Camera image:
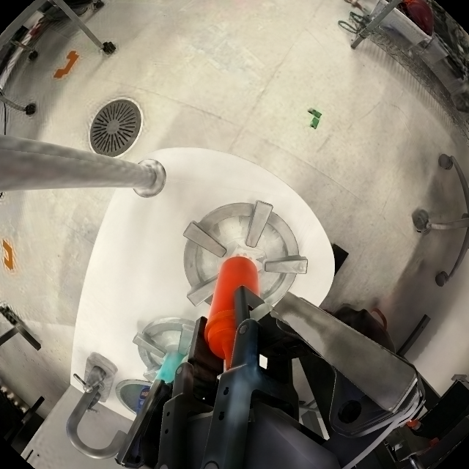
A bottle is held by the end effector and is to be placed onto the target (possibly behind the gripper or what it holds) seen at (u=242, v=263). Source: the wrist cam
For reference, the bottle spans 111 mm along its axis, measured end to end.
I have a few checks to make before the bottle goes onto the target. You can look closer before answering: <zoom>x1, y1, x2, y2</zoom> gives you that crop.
<zoom>190, 220, 330, 360</zoom>
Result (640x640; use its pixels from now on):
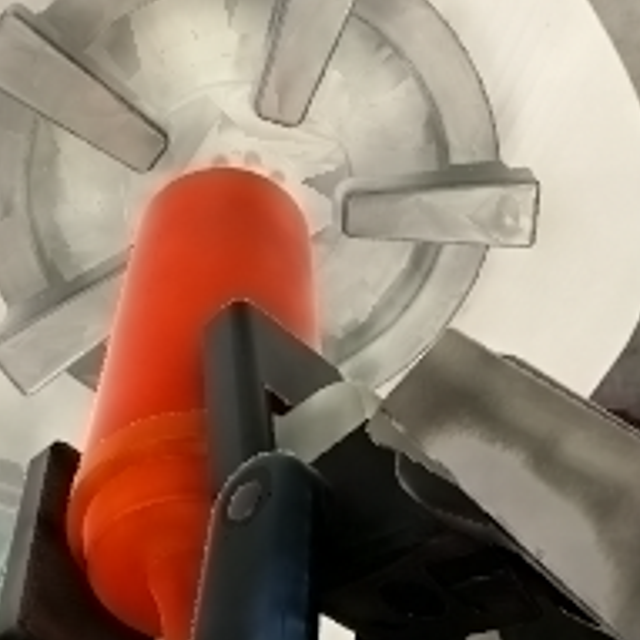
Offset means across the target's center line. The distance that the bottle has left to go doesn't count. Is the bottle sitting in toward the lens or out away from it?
in
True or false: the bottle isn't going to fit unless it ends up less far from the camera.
False
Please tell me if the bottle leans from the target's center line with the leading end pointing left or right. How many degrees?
2.8° right
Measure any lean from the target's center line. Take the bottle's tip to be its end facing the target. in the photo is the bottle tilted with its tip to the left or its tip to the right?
right
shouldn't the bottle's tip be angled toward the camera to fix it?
no
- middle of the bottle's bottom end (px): (223, 244)
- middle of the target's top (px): (239, 201)
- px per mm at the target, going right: 4.2
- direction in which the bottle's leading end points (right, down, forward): [0.03, -0.29, 0.96]
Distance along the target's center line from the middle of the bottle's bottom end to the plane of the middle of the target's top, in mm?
Unclear from this far: roughly 23 to 47 mm. A closer look would settle it.
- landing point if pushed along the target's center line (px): (219, 191)
